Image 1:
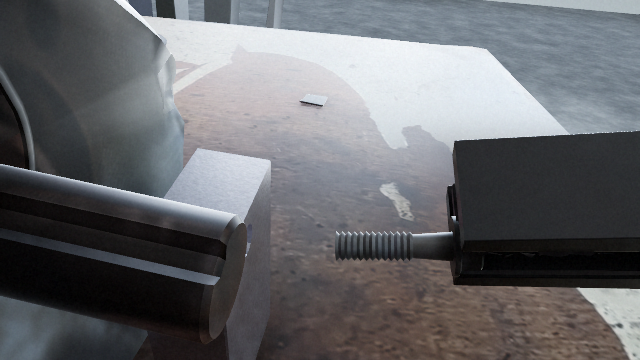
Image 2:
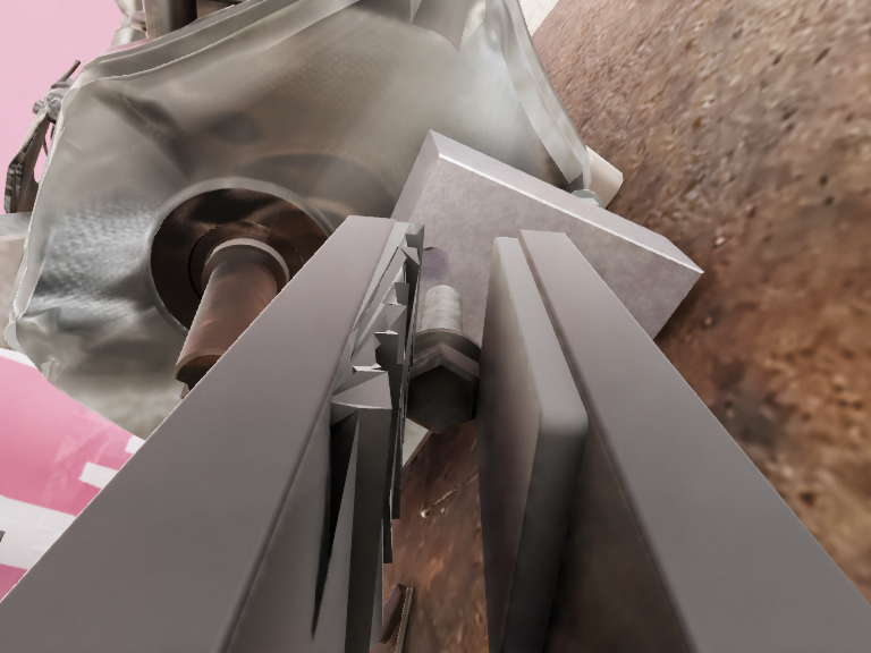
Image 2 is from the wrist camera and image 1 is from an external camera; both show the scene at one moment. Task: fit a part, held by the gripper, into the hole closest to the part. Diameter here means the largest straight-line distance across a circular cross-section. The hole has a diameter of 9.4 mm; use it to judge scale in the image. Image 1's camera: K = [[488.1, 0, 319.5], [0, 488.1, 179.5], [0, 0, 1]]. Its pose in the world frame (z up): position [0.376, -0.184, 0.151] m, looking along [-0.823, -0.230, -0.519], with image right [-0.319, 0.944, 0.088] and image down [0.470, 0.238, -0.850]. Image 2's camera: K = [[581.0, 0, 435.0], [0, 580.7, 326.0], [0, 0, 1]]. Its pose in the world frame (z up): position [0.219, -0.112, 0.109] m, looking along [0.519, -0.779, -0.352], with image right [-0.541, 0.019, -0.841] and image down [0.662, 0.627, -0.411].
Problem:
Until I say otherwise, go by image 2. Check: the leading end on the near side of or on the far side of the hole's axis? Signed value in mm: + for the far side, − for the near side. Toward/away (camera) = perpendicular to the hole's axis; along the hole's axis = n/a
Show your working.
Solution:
Image 2: leading end at (442,303), hole at (431,265)
Image 1: leading end at (336,246), hole at (247,240)
Let g be the gap along the axis, d the offset away from image 2's camera, and s the offset to the right in image 2
s ≈ 0.5 mm
In image 2 it looks 7.8 mm out along the axis: 0.44 g + 0.9 d = 7.8
In image 1 it looks 23.5 mm out along the axis: 0.97 g - 0.03 d + 0.22 s = 23.5
Solving: g = 24.0 mm, d = -3.1 mm
So: -3.1
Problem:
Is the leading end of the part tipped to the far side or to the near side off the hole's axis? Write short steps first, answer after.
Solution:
If it were straight, the part would be seen about 30° from end-on
It's seen about 21° from end-on
Its rear end leans 30 - 21 = 9° to the near side, so its leading end points to the far side
So: Far side
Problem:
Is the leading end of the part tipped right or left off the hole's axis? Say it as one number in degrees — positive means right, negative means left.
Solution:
+5
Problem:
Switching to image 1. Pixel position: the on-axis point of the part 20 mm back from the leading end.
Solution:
(412,246)
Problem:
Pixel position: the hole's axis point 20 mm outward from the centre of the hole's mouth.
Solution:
(319,254)
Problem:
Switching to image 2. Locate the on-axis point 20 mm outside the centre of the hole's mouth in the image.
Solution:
(440,306)
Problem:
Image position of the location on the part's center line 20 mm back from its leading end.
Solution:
(440,346)
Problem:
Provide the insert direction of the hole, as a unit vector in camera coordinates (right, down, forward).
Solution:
[-0.10, -0.52, 0.85]
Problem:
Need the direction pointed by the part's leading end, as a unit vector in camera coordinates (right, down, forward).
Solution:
[0.02, -0.40, 0.92]
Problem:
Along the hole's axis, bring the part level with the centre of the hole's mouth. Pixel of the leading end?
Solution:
(431,253)
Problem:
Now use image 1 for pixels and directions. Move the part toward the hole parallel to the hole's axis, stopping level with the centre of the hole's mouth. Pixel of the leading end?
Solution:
(250,230)
